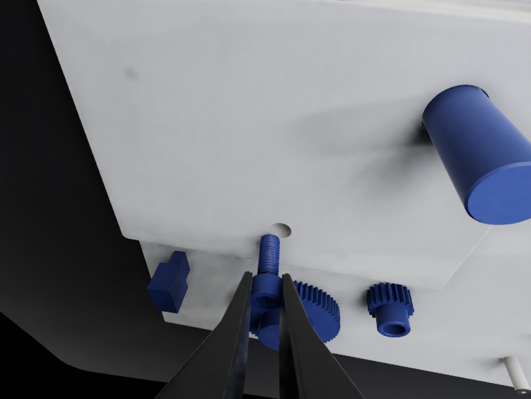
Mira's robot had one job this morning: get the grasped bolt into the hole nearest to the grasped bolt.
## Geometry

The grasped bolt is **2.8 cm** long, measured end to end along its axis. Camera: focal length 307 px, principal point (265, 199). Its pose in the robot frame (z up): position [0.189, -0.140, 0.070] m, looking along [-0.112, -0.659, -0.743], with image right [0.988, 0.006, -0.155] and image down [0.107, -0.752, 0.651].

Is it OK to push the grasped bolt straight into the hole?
Not yet. Swing the grasped bolt's back end 5° to the left and 2° nearer to the camera, pivoting on its leading end. Shift the grasped bolt 3.5 mm to the right and 5.6 mm nearer to the camera. Then slide it straight in.
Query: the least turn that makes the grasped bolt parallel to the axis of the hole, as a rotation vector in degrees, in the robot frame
[-3, -5, 0]
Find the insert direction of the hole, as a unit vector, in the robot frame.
[0.00, 0.00, -1.00]
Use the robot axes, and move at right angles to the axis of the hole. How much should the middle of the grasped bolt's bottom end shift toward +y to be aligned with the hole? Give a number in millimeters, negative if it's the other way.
5.3
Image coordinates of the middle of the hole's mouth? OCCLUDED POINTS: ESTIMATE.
(280, 231)
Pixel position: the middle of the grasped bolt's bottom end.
(270, 240)
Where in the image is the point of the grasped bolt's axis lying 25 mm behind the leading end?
(266, 293)
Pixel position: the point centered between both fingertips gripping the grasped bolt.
(268, 285)
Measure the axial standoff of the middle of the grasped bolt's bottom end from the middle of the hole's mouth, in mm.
1.1 mm
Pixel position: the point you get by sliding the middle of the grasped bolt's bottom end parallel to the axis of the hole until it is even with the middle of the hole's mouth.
(270, 238)
